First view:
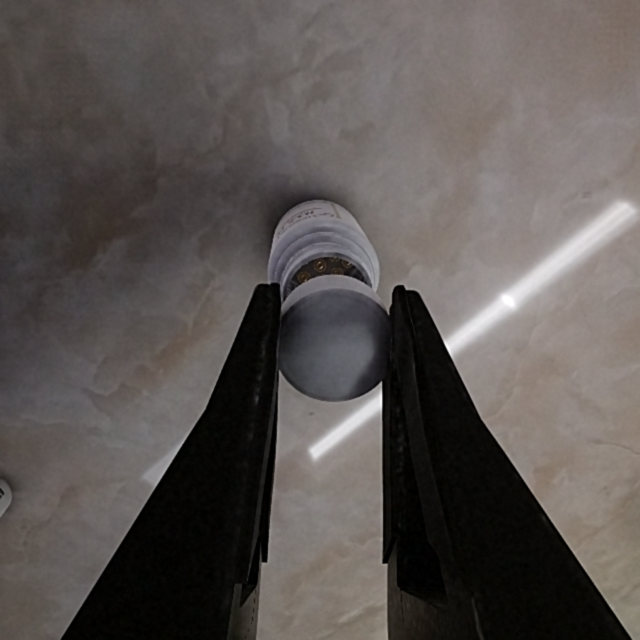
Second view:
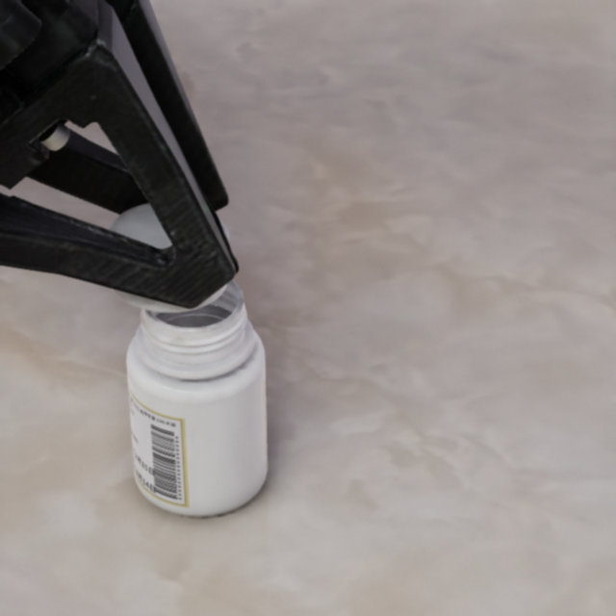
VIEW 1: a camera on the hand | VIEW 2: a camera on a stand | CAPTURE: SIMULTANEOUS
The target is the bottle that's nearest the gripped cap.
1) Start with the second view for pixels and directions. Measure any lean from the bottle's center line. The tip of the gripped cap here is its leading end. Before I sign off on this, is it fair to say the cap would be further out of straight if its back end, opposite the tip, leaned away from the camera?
Yes

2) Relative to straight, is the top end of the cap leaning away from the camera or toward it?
It leans 2.1 degrees away from the camera.

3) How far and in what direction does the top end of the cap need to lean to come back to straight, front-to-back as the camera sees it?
2.1° toward the camera

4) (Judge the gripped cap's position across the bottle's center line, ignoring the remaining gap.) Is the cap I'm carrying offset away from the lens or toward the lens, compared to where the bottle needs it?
It's offset toward the lens.

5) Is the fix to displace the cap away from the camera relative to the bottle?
Yes

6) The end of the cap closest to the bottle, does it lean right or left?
It leans left.

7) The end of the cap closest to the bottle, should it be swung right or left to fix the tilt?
It should be swung right.

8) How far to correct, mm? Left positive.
-6 mm

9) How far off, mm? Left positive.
6 mm
